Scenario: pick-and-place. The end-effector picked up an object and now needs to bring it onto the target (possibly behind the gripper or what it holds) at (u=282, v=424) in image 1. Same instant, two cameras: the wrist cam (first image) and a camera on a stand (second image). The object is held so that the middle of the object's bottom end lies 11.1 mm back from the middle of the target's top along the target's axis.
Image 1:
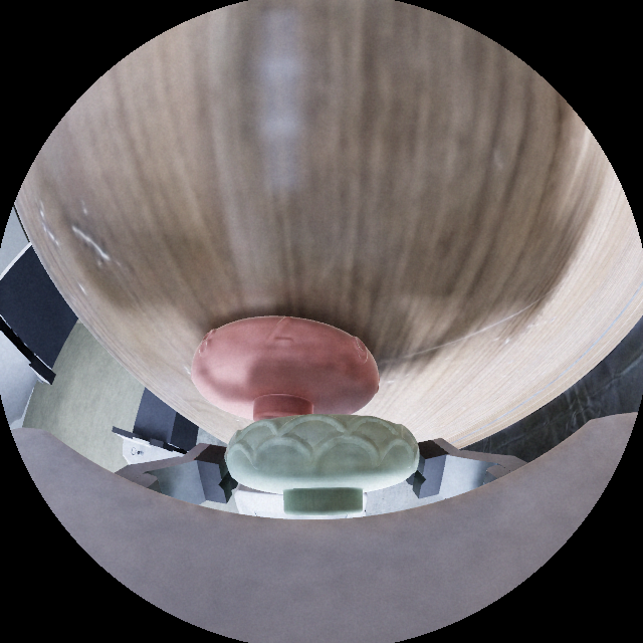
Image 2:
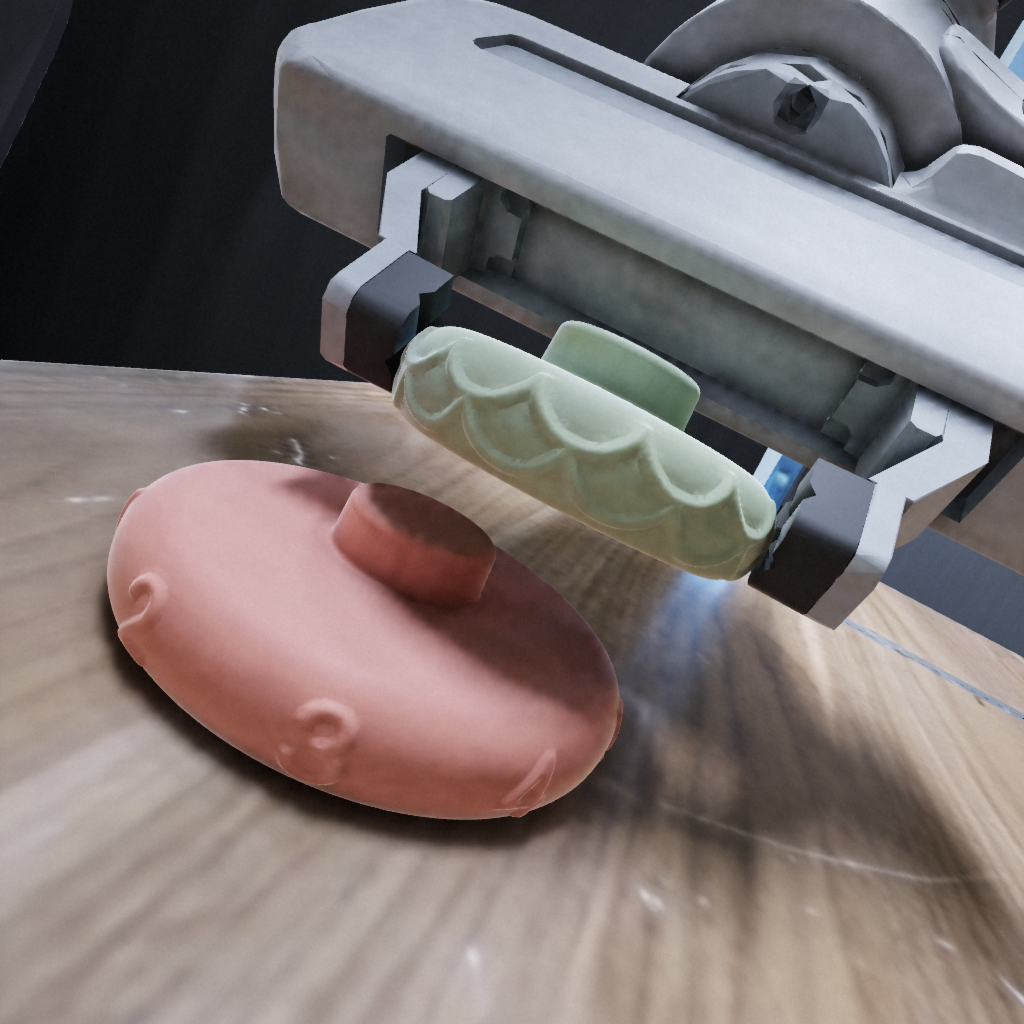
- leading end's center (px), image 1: [321, 445]
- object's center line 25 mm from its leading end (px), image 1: [323, 510]
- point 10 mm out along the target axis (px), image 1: [281, 446]
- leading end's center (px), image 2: [558, 498]
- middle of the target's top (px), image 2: [429, 516]
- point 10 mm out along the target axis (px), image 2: [454, 463]
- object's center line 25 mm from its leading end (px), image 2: [628, 364]
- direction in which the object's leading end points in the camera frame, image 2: [-0.46, 0.88, 0.10]
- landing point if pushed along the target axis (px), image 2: [529, 554]
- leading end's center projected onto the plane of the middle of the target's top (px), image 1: [320, 417]
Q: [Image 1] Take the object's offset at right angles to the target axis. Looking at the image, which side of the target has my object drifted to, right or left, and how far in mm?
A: Right, 16 mm
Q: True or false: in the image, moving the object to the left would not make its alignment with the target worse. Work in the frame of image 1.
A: True
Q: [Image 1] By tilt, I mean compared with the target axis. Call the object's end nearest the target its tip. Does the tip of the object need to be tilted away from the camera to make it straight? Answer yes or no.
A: no
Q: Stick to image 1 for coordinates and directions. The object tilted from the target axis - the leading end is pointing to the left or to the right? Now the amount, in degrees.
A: right, 1°
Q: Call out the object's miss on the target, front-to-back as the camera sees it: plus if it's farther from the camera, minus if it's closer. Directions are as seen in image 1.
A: -11 mm
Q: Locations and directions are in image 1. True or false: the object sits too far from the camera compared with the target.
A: False
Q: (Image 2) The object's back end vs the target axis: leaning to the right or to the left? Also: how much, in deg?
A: right, 1°
